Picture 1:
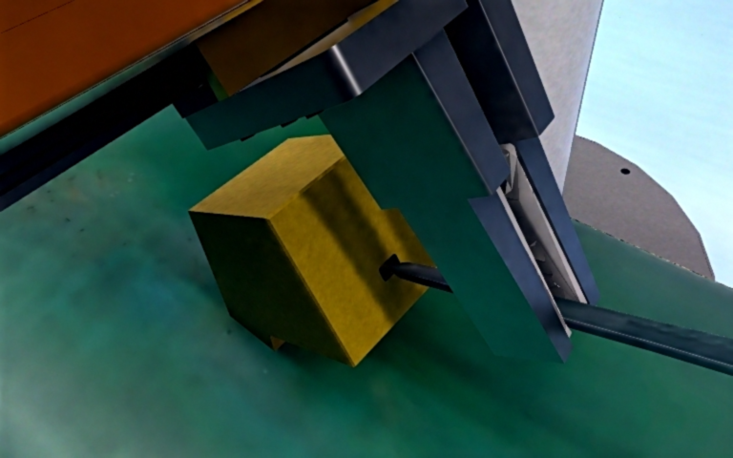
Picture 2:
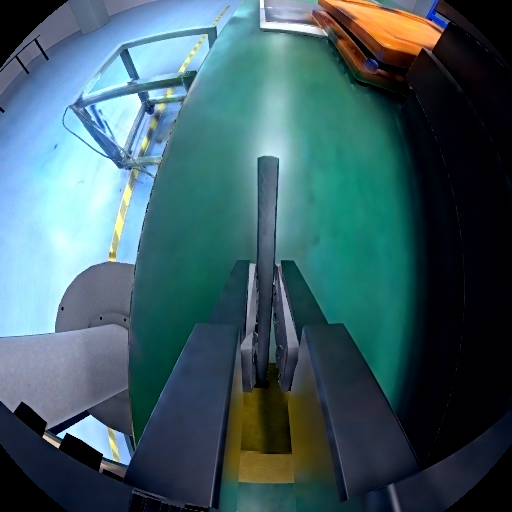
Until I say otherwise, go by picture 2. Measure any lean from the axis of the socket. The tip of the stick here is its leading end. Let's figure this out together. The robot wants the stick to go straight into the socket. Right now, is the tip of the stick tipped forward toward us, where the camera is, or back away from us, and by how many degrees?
Forward toward us, 10 degrees.
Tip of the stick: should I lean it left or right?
Left.
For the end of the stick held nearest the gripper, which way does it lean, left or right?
left
